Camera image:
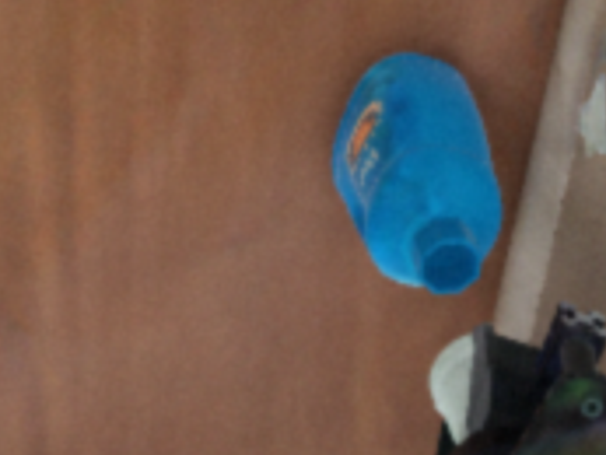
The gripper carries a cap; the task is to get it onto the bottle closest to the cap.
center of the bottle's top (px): (450, 266)
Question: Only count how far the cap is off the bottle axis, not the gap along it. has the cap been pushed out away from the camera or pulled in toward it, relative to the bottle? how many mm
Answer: pushed out away from the camera, 13 mm
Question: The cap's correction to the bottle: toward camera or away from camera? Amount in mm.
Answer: Toward camera, 13 mm.
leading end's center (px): (475, 371)
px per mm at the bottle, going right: 3.3
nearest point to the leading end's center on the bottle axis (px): (472, 331)
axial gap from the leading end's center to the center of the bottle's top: 31 mm
